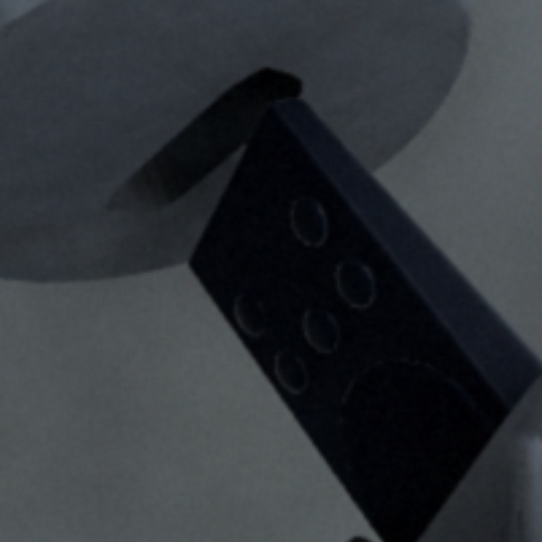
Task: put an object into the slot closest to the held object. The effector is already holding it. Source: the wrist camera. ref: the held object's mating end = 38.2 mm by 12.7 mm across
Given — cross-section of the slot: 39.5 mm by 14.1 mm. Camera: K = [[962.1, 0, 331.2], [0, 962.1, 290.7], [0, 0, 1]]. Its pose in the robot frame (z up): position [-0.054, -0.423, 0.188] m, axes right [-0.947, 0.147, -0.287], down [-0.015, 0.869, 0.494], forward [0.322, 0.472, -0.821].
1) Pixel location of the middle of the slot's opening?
(202, 147)
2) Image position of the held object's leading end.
(244, 182)
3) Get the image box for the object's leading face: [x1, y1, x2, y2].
[185, 94, 302, 261]
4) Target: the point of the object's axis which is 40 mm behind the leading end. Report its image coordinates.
(401, 387)
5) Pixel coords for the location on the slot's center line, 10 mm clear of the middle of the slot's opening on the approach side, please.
(223, 202)
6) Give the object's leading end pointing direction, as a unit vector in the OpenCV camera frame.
[-0.58, -0.76, 0.28]
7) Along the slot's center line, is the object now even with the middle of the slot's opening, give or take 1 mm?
No
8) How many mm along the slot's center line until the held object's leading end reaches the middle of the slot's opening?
8.0 mm
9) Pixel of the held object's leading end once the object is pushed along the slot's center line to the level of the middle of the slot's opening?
(226, 138)
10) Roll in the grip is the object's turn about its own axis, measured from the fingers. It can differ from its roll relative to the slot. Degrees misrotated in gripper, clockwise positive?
-19°
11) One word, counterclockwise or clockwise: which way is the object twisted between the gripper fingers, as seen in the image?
counterclockwise
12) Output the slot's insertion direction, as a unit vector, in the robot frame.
[0.45, -0.69, -0.57]
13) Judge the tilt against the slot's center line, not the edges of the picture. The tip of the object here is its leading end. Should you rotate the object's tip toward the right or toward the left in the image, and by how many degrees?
Toward the right, 14°
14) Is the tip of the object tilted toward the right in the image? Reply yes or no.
no
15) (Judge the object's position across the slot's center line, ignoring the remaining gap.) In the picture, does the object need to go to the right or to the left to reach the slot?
It needs to go to the left.
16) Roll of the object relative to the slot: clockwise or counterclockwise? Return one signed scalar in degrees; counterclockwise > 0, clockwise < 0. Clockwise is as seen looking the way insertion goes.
18
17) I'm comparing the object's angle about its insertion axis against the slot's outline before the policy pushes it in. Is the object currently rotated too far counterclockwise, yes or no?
Yes.
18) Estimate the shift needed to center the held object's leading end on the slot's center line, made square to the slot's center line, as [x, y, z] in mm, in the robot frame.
[3.5, 0.6, 2.0]
